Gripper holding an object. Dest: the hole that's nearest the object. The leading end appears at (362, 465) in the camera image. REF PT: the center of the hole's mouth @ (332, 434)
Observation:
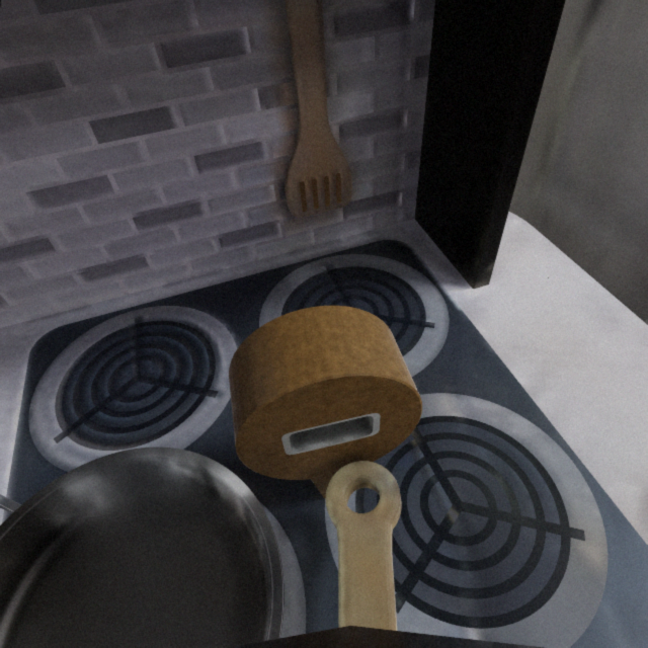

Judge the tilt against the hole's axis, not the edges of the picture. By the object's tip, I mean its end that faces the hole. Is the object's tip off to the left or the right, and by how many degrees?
The right, 14°
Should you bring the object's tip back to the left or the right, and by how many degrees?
The left, 14°
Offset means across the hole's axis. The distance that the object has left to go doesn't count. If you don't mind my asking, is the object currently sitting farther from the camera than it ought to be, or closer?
farther
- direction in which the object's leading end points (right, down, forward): [0.03, -0.72, 0.69]
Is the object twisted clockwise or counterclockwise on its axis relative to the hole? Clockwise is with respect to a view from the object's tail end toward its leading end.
counterclockwise
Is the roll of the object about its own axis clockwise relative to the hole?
no
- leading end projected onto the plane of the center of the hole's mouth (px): (359, 454)
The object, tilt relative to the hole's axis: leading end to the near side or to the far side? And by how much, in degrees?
far side, 3°
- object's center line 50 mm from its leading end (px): (367, 614)
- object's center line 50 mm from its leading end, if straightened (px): (406, 610)
